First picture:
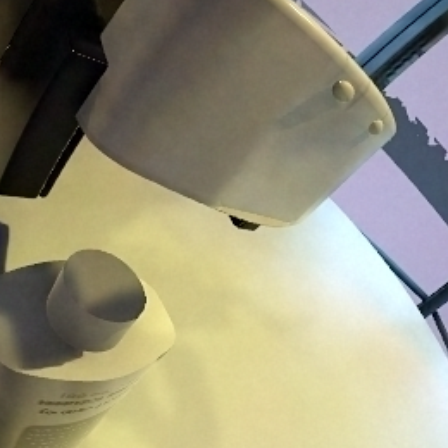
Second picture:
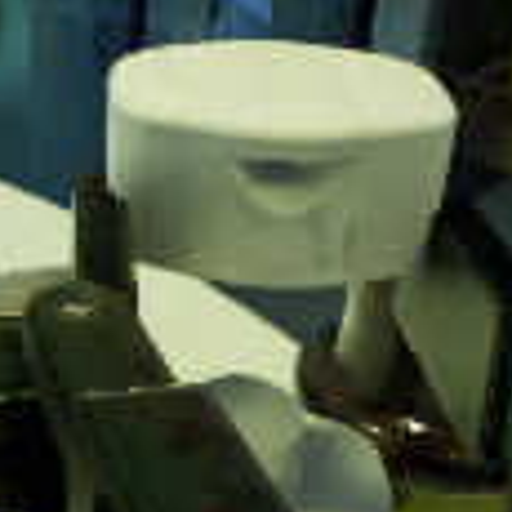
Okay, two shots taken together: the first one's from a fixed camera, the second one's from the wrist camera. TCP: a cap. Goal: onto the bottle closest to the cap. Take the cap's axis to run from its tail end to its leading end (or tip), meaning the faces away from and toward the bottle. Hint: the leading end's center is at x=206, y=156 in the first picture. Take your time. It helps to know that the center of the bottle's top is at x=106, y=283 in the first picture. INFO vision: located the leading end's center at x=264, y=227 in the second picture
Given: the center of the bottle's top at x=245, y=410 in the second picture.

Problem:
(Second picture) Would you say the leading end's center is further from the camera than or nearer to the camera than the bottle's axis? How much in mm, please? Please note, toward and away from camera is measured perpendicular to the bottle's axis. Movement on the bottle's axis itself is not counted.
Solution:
further, 0.5 mm

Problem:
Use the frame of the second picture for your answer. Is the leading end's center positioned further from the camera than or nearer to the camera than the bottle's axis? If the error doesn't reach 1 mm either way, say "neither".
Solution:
neither

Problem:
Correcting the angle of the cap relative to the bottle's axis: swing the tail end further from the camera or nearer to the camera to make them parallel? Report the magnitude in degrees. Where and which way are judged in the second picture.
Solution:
further, 2°

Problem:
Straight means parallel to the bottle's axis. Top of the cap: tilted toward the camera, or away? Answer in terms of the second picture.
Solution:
Toward
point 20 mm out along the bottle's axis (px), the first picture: x=161, y=208
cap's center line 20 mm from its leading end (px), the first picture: x=295, y=55
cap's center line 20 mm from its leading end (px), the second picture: x=277, y=102
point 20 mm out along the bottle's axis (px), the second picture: x=256, y=299
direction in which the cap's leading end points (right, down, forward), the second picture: [-0.02, 0.92, 0.38]
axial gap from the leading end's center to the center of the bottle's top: 32.0 mm
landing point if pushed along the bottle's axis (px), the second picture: x=245, y=408
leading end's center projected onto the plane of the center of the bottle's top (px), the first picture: x=107, y=285

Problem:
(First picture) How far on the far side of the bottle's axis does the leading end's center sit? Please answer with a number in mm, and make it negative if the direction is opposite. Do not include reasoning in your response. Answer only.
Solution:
-0.4
